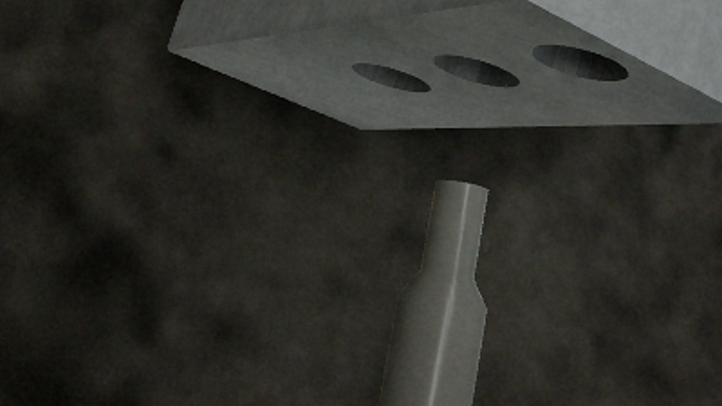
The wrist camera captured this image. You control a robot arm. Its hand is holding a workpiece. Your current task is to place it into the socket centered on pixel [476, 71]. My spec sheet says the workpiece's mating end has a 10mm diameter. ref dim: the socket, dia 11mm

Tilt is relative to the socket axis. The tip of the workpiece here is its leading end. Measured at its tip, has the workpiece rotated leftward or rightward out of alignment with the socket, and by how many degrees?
Leftward, 6°
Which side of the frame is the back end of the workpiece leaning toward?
Right
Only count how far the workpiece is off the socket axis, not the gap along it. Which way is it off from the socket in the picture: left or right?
Right
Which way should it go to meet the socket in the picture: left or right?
Left
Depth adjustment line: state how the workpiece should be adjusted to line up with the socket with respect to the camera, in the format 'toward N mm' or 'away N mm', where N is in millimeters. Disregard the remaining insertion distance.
away 7.8 mm
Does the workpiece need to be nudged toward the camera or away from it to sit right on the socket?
Away from it
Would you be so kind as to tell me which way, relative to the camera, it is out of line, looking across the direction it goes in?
Toward the camera
